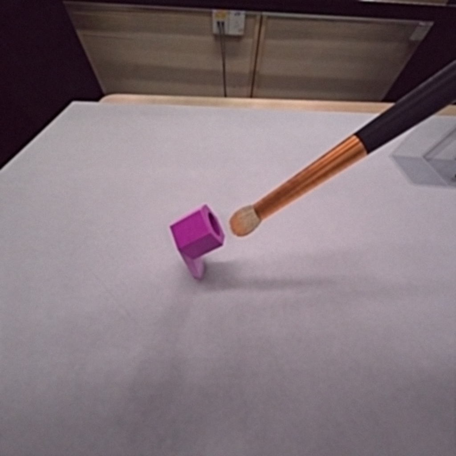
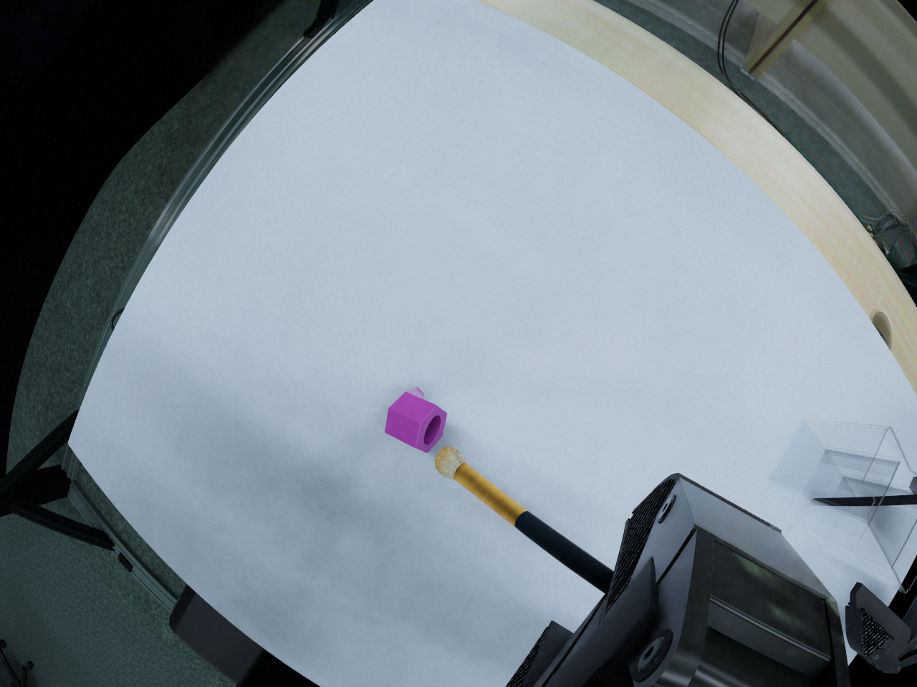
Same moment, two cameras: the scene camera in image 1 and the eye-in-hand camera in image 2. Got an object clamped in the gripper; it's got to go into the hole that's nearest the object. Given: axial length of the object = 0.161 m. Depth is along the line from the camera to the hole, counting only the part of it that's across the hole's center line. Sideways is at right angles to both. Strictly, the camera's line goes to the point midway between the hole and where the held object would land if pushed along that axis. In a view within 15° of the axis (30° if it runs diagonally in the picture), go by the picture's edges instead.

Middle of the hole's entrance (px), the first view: x=214, y=223
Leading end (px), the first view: x=231, y=229
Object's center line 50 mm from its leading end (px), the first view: x=351, y=149
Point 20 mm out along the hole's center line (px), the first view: x=249, y=205
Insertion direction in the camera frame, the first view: [-0.87, 0.44, 0.21]
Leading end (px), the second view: x=439, y=453
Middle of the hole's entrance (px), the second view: x=432, y=430
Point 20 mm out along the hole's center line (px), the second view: x=471, y=447
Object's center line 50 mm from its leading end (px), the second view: x=519, y=516
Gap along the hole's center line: 0.8 cm
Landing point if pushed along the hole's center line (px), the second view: x=425, y=446
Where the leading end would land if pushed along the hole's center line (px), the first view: x=217, y=236

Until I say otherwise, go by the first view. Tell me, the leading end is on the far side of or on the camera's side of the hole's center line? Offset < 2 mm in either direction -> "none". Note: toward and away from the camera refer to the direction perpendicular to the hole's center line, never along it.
Camera's side

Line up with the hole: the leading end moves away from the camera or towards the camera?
Away

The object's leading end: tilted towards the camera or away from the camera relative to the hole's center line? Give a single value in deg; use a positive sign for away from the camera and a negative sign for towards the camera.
21

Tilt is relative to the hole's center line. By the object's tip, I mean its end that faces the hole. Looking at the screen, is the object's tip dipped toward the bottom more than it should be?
Yes

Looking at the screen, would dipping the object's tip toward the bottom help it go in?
No

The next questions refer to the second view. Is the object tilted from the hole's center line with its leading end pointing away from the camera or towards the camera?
Away

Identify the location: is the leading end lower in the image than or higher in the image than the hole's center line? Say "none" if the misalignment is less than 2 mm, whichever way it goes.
Lower
